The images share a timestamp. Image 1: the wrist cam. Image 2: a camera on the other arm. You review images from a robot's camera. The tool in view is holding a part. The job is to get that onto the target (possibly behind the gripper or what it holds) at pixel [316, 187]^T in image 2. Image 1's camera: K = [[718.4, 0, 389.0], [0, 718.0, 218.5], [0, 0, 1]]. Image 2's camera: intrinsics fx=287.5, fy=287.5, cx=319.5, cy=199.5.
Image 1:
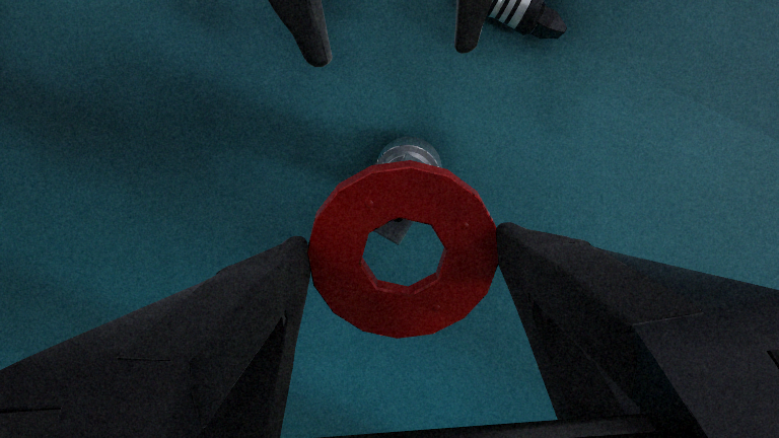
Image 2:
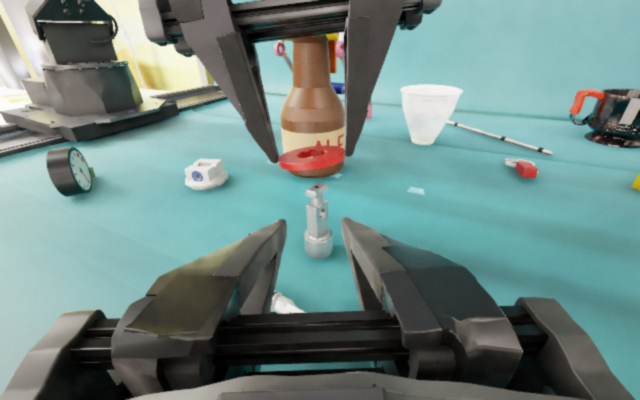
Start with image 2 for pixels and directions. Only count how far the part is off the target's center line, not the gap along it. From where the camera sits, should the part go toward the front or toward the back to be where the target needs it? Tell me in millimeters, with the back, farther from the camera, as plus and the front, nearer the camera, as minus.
-2.2 mm
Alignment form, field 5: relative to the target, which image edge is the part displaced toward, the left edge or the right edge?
Left edge
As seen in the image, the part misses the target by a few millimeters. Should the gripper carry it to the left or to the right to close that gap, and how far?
To the right, 2.3 mm
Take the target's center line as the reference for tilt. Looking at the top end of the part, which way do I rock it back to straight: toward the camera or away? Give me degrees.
Toward the camera, 7°
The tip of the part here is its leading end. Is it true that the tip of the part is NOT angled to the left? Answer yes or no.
yes
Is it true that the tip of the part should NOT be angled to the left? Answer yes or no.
no
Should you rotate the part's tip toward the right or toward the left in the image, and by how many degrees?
Toward the left, 5°
